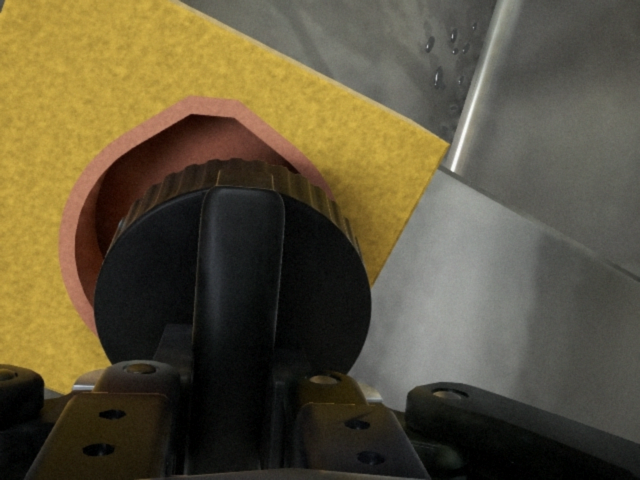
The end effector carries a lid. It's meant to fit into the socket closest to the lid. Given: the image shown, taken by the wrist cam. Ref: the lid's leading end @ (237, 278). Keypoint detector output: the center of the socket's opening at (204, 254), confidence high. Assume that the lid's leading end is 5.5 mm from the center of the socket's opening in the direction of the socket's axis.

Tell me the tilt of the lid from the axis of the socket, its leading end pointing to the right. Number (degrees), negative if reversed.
1
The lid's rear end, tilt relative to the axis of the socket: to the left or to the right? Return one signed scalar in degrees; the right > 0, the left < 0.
-1
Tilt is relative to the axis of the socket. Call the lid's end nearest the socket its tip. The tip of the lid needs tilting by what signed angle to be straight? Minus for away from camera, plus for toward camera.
-6°
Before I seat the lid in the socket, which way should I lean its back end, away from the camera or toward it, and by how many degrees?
Toward the camera, by 6 degrees.
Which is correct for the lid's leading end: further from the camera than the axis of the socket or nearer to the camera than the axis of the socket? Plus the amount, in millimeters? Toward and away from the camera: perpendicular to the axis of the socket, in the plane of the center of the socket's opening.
Further, 4.4 mm
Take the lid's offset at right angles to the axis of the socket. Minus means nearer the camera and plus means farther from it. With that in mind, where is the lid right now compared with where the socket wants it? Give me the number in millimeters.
+4.4 mm
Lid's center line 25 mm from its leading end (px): (234, 325)
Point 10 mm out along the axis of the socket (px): (202, 266)
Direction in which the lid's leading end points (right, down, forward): [-0.08, -0.41, 0.91]
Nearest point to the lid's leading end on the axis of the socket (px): (203, 261)
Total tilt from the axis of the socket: 6°
